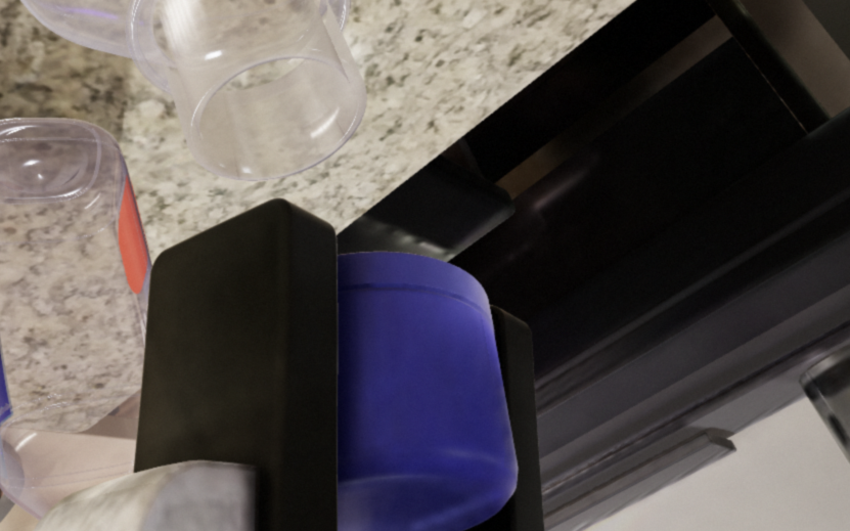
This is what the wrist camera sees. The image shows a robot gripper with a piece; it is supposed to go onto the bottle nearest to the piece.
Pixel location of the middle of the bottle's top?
(278, 120)
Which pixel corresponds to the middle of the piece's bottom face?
(358, 322)
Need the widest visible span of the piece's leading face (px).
264
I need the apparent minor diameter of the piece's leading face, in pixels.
127
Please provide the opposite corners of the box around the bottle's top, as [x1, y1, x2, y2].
[184, 49, 366, 181]
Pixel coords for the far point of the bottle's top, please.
(298, 173)
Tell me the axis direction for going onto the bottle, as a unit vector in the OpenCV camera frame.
[-0.32, -0.83, 0.46]
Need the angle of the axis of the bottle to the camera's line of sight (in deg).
50
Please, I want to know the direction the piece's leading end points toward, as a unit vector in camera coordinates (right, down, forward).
[-0.11, -0.86, 0.49]
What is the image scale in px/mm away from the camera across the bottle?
4.9
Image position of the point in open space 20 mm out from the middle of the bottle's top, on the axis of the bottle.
(321, 238)
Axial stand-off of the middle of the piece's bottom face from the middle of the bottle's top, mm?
33.6 mm
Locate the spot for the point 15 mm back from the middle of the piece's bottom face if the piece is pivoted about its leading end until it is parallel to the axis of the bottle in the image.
(400, 437)
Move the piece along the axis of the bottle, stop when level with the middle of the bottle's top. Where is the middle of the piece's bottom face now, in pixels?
(279, 112)
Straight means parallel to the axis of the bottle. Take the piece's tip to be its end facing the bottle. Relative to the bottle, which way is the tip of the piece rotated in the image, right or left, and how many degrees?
Right, 12 degrees
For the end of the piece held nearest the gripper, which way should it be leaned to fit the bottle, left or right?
right
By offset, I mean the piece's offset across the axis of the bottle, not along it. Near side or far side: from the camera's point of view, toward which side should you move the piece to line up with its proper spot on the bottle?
Far side
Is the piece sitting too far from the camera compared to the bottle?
No
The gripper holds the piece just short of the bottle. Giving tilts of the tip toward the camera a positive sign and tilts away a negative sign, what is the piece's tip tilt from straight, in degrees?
-2°
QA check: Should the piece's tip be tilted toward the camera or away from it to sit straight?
The tip should be tilted 2° toward the camera.
